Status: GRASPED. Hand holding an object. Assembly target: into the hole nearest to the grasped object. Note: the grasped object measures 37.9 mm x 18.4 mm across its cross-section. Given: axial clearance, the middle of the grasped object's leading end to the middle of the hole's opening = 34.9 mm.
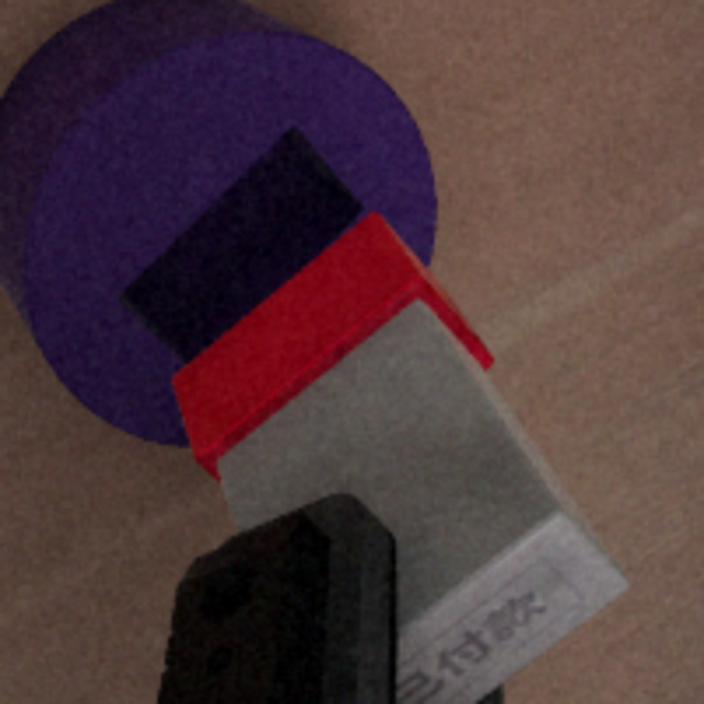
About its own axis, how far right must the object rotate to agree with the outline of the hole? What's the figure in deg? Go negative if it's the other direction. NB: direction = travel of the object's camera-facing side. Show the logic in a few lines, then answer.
Across its leading end, its midline runs from [209, 414] to [410, 249]
Matched to the hole, that would run from [207, 413] to [411, 250]
So it's rolled about 1° left
So: 1

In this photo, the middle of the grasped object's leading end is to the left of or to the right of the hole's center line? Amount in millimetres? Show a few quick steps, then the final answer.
Leading end at [308, 333], hole at [243, 252]
Gap along the axis ≈ 34.9 mm
Pushed straight in, it lands at [223, 250]
Its miss has a component of 20.7 px left
Scale that way ≈ 5.67 px/mm
Offset = 20.7 / 5.67 = 3.7 mm
So: 3.7 mm left

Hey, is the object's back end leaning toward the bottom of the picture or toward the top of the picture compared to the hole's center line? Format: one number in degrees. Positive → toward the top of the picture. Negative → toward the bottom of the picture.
-5
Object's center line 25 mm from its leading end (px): [355, 428]
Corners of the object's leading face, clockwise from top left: [168, 377], [373, 207], [446, 289], [248, 449]
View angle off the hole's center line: 30 degrees
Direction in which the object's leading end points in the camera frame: [-0.22, -0.47, 0.85]
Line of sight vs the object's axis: 33 degrees
